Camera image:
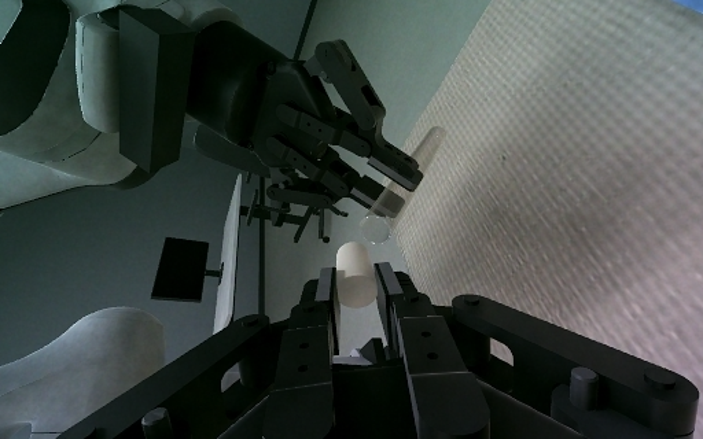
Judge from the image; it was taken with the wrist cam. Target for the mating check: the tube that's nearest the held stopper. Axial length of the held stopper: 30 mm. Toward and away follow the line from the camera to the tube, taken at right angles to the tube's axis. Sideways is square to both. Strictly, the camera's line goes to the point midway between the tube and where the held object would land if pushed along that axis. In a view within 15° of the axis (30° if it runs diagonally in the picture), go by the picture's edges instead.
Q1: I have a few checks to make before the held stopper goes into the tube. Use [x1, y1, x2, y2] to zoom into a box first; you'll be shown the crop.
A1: [270, 160, 430, 320]
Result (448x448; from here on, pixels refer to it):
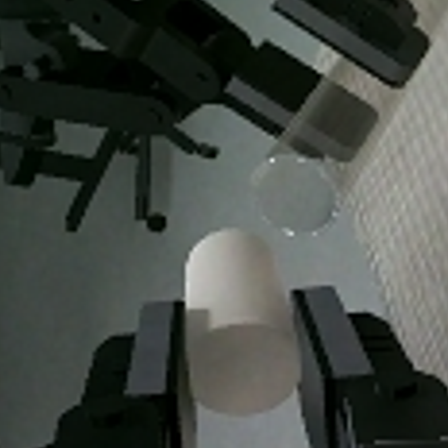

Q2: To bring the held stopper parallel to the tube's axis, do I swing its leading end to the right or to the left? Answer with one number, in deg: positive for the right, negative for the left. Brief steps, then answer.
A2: Leading end at (231, 264)
30 mm back along its center line: (242, 372)
If it were straight, that would be at (159, 370)
The difference has a component of 70.3 px to the right
At about 6.4 px/mm, that's 70.3 / 6.4 = 11.0 mm
Its rear end leans asin(11.0 / 30) = 22° that way, so its leading end points to the left
Answer: 22

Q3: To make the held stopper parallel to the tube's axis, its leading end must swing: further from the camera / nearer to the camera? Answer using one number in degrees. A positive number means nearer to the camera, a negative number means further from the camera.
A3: 15

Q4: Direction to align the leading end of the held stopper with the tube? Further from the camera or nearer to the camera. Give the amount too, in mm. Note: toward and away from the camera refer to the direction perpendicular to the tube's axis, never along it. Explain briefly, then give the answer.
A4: Leading end at (231, 264), tube at (293, 198)
Gap along the axis ≈ 33.5 mm
Pushed straight in, it lands at (292, 174)
Its miss has a component of 19.1 px nearer to the camera
Scale that way ≈ 3.82 px/mm
Offset = 19.1 / 3.82 = 5.0 mm
Answer: Further, 5.0 mm

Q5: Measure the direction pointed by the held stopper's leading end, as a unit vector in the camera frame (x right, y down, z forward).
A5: [-0.06, -0.47, 0.88]

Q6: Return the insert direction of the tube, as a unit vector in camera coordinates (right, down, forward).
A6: [0.38, -0.48, 0.79]
